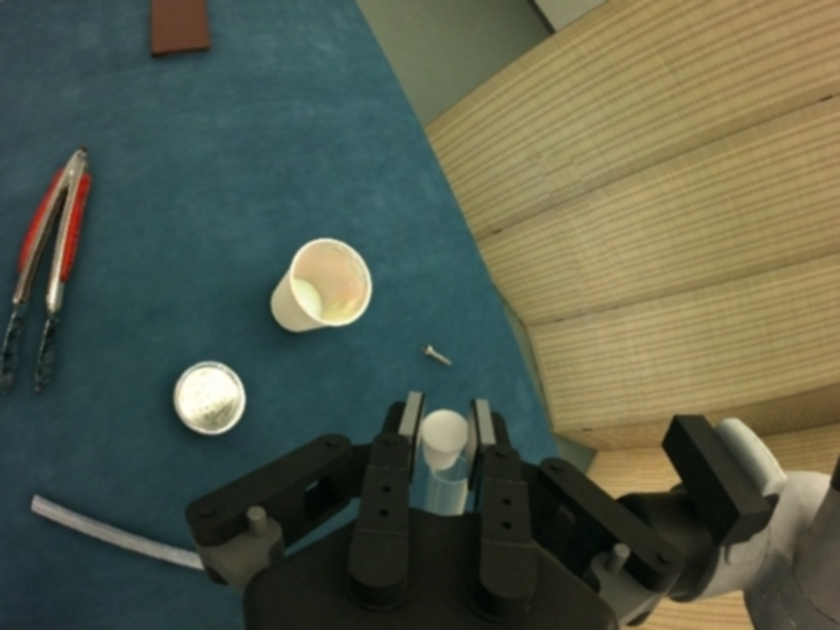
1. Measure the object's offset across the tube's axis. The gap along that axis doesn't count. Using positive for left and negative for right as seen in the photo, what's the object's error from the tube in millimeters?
+6.4 mm

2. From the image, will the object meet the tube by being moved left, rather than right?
No

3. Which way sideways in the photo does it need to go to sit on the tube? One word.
right

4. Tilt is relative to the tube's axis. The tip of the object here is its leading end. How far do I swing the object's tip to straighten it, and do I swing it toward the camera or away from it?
22°, toward the camera

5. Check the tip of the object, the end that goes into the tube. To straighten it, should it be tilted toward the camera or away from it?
Toward the camera

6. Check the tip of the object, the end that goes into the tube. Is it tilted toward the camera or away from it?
Away from it
